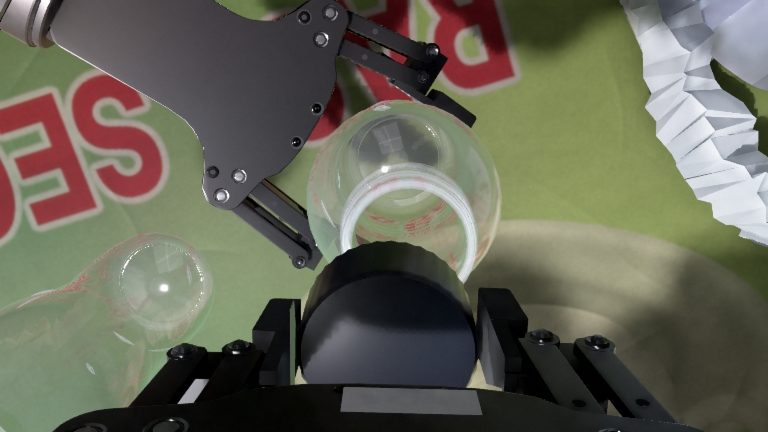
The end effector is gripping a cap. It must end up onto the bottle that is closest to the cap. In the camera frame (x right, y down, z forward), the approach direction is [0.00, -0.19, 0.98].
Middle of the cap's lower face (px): [387, 317]
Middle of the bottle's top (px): [409, 246]
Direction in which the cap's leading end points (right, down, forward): [0.01, -0.32, 0.95]
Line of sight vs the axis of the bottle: 13 degrees
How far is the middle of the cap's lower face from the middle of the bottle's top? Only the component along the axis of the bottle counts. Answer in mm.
Unclear from nearly end-on: roughly 0 to 8 mm. A look from the side would help.
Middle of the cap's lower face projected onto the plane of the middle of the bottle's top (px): [387, 312]
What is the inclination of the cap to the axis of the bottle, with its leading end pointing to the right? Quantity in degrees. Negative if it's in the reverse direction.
1
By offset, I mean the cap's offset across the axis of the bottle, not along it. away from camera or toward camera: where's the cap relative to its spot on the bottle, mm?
away from camera, 16.3 mm
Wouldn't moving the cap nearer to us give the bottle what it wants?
Yes
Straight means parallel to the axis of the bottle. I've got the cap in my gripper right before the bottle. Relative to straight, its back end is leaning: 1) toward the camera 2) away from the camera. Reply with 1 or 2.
2
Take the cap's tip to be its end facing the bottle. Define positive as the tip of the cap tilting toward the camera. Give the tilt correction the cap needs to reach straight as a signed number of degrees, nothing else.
-8
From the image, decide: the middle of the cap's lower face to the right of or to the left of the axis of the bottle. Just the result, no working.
Left
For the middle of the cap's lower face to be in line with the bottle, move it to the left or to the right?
Right
